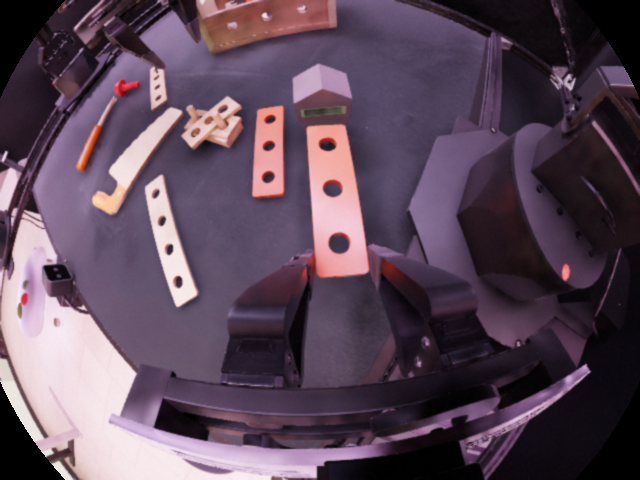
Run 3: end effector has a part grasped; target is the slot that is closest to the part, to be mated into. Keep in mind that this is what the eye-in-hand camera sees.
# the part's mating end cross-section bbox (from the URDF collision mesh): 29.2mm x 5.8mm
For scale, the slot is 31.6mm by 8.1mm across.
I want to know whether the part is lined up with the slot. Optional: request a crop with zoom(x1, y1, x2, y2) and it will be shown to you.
zoom(230, 30, 470, 270)
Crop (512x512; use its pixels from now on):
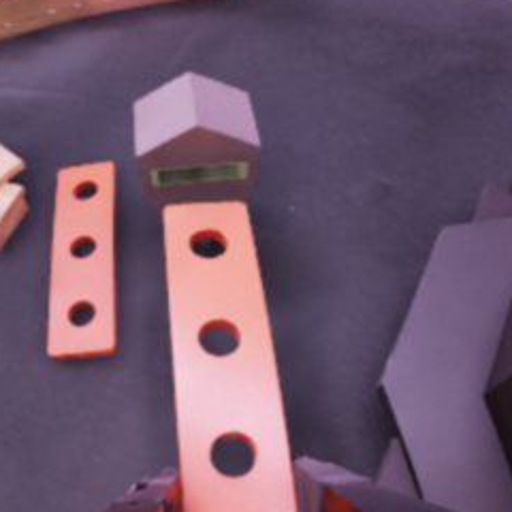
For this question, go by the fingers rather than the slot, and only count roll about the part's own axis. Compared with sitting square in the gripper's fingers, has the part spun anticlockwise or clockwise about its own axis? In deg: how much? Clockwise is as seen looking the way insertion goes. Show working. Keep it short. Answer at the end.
Across its leading end, its midline runs from [164, 210] to [243, 206]
Square in the fingers, that would run from [164, 211] to [243, 205]
So it's rolled about 1° clockwise
So: Clockwise, 1°
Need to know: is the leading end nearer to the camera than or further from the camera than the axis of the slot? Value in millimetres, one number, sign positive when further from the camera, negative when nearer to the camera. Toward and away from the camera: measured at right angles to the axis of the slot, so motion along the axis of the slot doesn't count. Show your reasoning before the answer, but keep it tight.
Leading end at [204, 207], slot at [199, 173]
Gap along the axis ≈ 20.8 mm
Pushed straight in, it lands at [198, 166]
Its miss has a component of 7.1 px nearer to the camera
Scale that way ≈ 1.74 px/mm
Offset = 7.1 / 1.74 = 4.1 mm
So: -4.1
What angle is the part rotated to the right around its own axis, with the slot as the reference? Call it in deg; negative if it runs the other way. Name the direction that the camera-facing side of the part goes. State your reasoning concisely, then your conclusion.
Across its leading end, its midline runs from [164, 210] to [243, 206]
Matched to the slot, that would run from [164, 211] to [243, 204]
So it's rolled about 3° to the right
So: 3
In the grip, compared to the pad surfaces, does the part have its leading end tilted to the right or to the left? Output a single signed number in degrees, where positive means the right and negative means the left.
-1
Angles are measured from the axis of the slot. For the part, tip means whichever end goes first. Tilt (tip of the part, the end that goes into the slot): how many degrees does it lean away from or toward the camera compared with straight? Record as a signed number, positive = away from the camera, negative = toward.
4°
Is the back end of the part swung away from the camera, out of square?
No
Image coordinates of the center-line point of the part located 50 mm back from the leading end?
[219, 328]
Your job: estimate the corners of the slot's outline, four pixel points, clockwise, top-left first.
[157, 170], [241, 163], [241, 177], [159, 184]
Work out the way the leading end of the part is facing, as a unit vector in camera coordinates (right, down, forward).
[-0.08, -0.96, 0.27]
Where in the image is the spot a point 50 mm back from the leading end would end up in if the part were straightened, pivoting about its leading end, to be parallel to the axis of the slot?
[219, 333]
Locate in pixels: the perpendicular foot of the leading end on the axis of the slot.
[205, 214]
